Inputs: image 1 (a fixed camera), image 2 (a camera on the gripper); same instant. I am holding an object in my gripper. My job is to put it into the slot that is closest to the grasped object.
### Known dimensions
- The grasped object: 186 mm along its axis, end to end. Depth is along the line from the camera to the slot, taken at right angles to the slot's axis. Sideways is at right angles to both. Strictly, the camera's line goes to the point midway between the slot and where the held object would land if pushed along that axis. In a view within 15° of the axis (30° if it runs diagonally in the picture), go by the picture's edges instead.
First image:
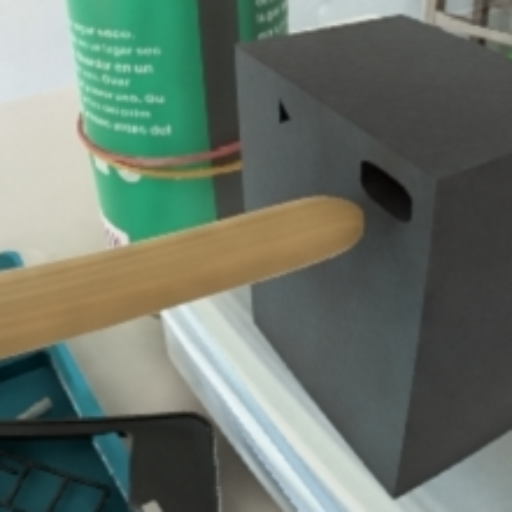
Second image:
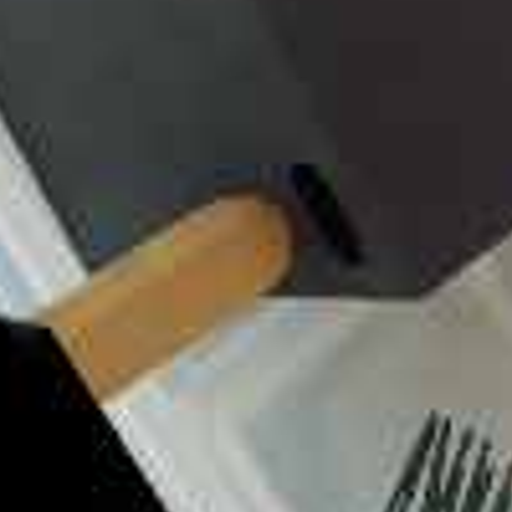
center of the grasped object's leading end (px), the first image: (357, 213)
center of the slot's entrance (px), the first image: (384, 190)
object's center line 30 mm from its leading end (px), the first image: (128, 280)
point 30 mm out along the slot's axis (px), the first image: (157, 262)
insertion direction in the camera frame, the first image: [0.88, -0.21, 0.43]
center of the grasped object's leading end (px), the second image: (279, 220)
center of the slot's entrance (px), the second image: (327, 215)
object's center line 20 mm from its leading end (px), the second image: (122, 323)
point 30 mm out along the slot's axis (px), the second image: (90, 382)
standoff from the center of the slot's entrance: 3.1 mm
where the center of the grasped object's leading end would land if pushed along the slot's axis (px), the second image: (302, 204)
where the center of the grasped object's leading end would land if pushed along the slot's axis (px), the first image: (377, 206)
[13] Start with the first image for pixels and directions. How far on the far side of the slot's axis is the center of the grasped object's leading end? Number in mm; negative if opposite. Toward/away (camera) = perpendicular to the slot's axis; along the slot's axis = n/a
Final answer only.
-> 3.0
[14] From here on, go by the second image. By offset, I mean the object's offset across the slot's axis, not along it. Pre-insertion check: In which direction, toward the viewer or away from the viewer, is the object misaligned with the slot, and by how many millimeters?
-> Away from the viewer, 2.6 mm
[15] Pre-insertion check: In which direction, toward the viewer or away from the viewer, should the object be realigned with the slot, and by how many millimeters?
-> Toward the viewer, 2.6 mm
